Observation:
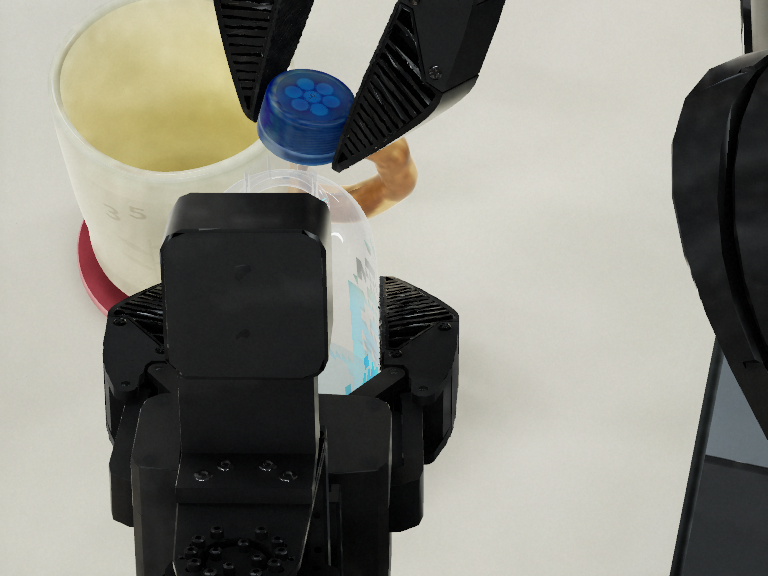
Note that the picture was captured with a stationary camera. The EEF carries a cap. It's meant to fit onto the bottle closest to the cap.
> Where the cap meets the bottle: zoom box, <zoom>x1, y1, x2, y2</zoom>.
<zoom>220, 60, 410, 250</zoom>
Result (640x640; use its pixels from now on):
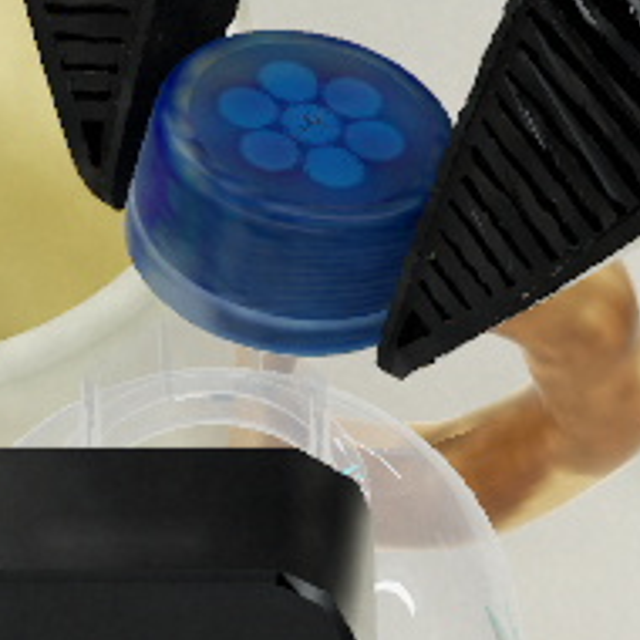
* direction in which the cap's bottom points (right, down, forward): [-0.20, 0.71, 0.67]
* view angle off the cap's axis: 50 deg
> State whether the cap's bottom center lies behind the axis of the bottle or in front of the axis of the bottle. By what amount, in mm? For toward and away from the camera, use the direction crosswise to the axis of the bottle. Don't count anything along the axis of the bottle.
9.8 mm behind
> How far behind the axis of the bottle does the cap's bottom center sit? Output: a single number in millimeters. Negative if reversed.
9.8
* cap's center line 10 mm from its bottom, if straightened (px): [275, 190]
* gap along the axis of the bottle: 13.0 mm
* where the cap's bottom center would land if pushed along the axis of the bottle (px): [284, 330]
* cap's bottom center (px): [279, 252]
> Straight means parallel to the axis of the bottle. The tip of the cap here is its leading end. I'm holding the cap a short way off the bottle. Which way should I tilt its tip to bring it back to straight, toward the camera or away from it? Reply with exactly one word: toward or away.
away
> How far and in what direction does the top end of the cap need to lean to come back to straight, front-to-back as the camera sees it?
12° toward the camera
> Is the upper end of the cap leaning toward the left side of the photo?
No
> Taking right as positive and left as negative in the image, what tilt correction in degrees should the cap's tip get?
13°
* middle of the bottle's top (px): [201, 418]
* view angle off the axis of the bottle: 36 deg
